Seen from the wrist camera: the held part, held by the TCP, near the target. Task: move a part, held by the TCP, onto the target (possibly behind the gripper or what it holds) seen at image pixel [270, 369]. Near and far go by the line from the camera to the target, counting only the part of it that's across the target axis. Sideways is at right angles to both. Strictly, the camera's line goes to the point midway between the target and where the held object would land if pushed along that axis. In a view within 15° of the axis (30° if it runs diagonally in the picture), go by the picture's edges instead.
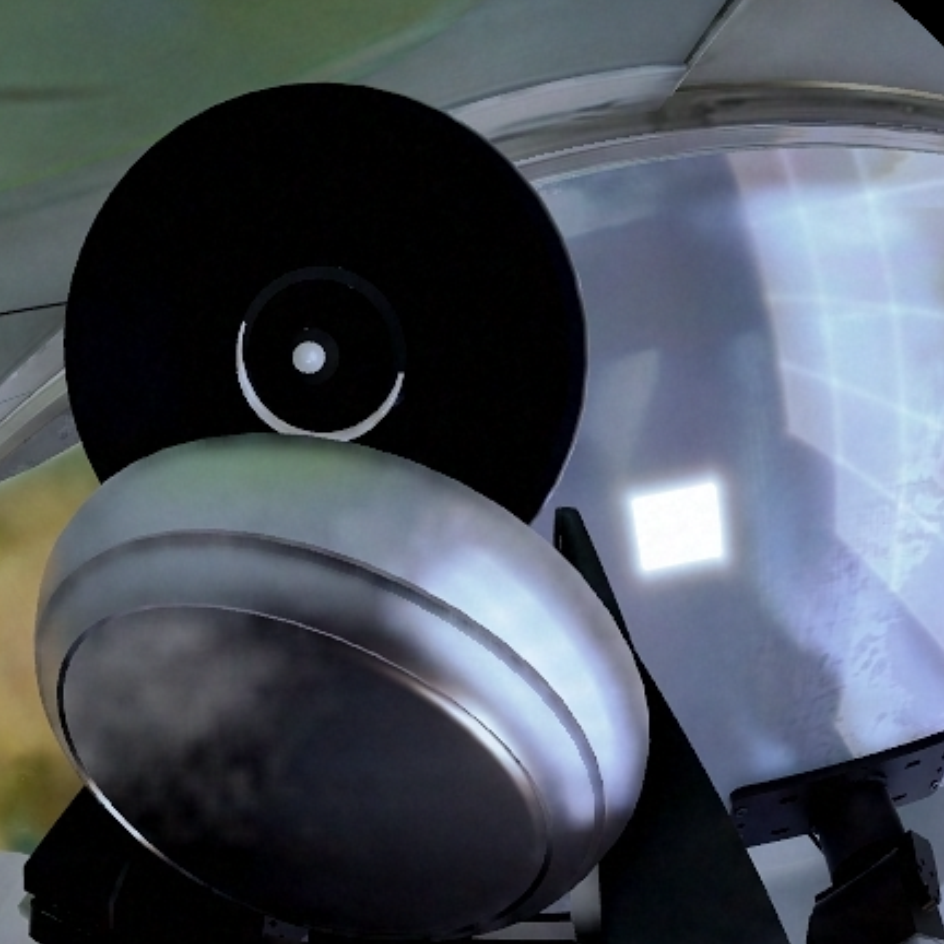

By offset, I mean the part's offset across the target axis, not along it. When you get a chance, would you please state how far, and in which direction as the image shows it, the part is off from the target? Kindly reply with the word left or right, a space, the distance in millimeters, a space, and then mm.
right 28.5 mm
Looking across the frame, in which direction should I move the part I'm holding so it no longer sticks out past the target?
To the left.
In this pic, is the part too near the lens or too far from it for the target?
Too far
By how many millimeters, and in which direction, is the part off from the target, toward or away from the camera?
19.3 mm away from the camera
